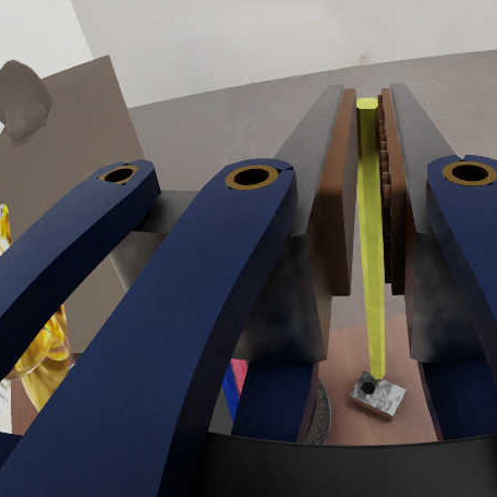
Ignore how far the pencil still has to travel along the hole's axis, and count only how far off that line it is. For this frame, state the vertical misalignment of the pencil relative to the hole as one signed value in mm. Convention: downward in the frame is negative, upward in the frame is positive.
+2.8 mm
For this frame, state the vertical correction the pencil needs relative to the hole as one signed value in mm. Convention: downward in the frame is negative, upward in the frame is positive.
-2.8 mm
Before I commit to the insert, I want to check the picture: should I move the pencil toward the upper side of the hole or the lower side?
Move it toward the lower side in the picture.
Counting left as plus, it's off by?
-5.9 mm
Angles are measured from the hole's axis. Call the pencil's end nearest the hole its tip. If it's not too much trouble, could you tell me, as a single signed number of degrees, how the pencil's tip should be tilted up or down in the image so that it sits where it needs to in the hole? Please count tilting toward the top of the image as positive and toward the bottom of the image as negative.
+12.1°
